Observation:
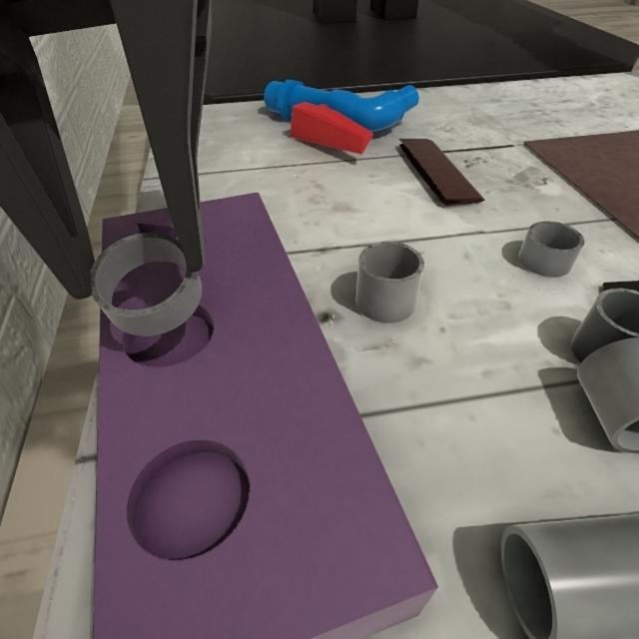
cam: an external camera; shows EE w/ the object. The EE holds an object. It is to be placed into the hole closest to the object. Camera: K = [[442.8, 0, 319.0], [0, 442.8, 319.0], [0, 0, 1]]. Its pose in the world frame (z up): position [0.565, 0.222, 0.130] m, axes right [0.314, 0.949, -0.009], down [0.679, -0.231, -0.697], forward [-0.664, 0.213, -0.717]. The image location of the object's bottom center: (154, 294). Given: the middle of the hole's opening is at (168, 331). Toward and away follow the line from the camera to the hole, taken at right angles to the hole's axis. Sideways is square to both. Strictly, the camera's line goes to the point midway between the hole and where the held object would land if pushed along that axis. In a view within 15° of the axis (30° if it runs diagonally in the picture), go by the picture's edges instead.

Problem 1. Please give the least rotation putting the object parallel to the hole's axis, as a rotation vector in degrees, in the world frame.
[-4, -14, 0]

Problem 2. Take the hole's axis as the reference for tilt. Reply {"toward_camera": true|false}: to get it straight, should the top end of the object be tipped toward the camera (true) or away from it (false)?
{"toward_camera": false}

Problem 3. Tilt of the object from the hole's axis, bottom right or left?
right

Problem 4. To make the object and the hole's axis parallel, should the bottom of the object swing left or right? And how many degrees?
6° left

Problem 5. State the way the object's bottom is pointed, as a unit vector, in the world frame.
[-0.24, 0.06, -0.97]

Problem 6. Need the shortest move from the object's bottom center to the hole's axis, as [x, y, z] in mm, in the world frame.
[0.0, 0.1, 0.0]

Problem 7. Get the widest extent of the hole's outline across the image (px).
94

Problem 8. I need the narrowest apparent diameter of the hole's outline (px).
62

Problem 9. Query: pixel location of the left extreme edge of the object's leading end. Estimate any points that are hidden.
(106, 312)

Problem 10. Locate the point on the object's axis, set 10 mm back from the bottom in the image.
(142, 273)

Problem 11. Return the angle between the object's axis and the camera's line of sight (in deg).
38

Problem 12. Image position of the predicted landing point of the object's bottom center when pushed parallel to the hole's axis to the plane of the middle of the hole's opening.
(168, 331)

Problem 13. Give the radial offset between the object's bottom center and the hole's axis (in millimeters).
0
